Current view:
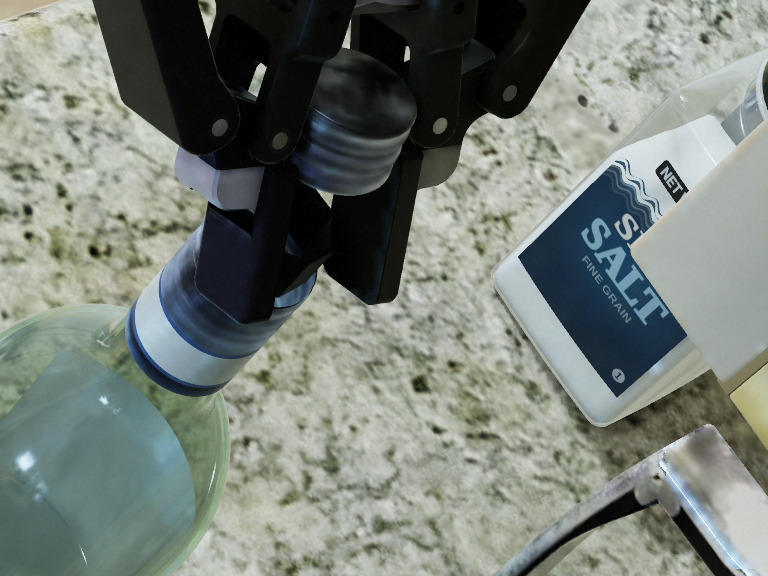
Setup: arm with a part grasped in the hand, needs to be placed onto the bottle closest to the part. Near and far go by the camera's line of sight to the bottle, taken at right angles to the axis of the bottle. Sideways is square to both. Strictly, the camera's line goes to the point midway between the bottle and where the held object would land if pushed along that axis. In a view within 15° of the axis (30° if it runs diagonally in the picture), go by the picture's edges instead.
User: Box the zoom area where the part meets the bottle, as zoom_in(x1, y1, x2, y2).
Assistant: zoom_in(190, 40, 470, 320)
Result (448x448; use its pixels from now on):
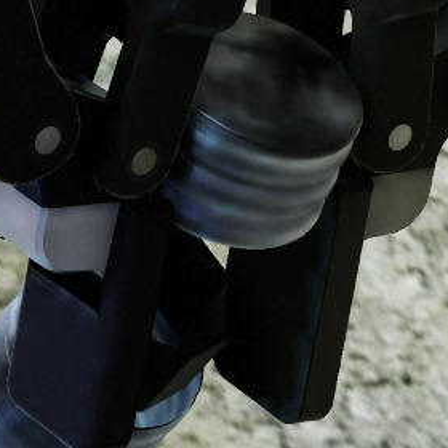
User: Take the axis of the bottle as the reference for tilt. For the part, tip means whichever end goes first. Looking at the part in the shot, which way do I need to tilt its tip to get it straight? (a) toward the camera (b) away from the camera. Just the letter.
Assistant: b
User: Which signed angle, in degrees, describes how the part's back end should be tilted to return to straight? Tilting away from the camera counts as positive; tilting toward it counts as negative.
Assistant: -8°
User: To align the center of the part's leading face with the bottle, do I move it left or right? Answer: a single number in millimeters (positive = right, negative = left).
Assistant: 4.3
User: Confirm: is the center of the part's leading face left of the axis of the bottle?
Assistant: yes
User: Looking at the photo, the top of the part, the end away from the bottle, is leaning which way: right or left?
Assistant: left
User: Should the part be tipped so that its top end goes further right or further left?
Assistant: right
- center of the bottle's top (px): (163, 284)
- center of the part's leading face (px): (217, 177)
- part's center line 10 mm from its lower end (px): (242, 123)
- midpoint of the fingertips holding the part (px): (163, 405)
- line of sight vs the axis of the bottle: 44°
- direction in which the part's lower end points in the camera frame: [-0.35, 0.71, 0.61]
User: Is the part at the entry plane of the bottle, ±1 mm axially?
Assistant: no
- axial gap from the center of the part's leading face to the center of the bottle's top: 24.5 mm
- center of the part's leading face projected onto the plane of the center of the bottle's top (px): (135, 270)
